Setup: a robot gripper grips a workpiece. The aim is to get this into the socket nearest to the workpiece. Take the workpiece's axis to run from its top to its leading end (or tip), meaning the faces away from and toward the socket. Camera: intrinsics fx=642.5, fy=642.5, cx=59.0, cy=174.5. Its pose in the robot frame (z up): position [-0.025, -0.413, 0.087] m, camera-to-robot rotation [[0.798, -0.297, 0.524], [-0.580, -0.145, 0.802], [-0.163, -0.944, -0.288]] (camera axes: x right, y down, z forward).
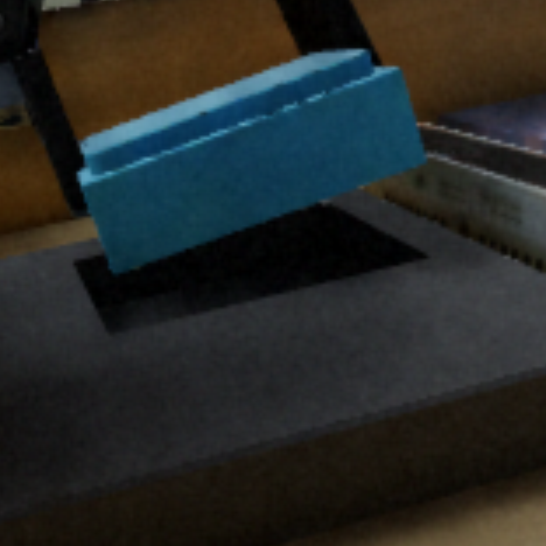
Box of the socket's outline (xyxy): [72, 203, 431, 335]
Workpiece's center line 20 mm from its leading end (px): (216, 116)
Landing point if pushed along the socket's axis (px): (249, 258)
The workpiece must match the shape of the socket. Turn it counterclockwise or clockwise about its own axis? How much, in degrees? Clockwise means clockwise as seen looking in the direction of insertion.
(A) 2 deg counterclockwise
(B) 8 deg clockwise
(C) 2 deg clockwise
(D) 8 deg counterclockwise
D
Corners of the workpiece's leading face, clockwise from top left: (102, 233), (352, 142), (428, 162), (113, 275)
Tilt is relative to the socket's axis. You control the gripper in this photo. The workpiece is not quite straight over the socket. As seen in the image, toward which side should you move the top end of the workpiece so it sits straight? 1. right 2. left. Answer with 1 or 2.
1
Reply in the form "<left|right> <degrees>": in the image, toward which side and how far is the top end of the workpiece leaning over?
left 12
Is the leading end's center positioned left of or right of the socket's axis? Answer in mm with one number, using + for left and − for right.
-3
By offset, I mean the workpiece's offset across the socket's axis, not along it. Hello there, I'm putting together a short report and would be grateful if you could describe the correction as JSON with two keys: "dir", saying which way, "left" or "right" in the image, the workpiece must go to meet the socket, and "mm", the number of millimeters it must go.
{"dir": "left", "mm": 3}
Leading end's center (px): (245, 202)
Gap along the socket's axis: 13 mm
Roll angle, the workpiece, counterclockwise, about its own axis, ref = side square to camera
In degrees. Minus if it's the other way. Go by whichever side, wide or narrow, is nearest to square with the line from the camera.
12
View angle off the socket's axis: 64 deg
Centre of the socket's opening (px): (235, 259)
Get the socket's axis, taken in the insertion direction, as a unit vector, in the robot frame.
[0.00, 0.00, -1.00]
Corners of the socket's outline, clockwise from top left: (72, 261), (329, 203), (431, 257), (108, 335)
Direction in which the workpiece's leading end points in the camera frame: [0.35, 0.92, 0.16]
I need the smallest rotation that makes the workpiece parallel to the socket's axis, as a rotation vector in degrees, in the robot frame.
[12, 5, 0]
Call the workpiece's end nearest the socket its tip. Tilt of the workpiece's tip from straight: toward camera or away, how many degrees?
Toward, 4°
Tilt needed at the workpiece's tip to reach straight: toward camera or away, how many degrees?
Away, 4°
